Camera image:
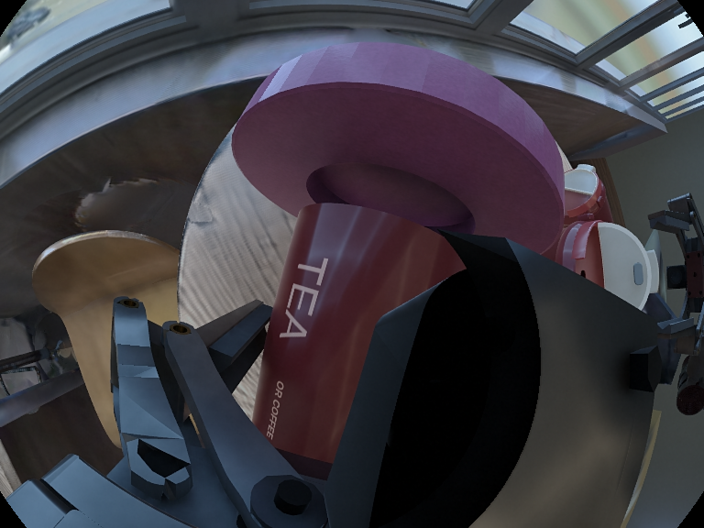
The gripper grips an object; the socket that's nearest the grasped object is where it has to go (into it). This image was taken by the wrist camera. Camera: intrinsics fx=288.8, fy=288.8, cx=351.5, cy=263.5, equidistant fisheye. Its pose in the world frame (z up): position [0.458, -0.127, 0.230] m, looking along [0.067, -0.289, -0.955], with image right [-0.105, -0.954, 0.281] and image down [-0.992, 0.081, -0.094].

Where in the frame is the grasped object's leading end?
(382, 245)
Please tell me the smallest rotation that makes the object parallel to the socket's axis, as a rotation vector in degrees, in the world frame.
[0, 0, 1]
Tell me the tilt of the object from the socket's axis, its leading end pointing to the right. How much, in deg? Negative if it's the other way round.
1
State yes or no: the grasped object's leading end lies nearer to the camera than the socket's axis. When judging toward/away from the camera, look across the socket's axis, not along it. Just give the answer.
yes
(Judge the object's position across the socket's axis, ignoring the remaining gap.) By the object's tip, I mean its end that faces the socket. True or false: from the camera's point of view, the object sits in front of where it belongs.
True
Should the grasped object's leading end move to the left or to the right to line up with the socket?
left
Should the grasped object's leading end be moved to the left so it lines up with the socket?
yes
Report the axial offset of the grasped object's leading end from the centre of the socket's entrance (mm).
19
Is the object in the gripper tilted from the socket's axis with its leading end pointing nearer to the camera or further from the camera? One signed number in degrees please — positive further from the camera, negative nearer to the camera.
0
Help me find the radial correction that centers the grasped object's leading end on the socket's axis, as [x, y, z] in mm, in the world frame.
[-0.1, -0.2, -5.9]
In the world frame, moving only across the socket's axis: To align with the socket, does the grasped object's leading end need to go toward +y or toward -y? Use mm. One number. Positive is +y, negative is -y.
0
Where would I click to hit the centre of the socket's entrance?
(388, 212)
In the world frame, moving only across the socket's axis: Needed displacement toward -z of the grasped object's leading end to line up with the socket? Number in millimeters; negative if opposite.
6
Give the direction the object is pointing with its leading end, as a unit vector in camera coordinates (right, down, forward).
[0.31, -0.93, 0.18]
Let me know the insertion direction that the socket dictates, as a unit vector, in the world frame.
[0.91, -0.41, 0.00]
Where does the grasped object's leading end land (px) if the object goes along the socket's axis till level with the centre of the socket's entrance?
(393, 209)
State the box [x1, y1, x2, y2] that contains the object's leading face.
[299, 202, 470, 275]
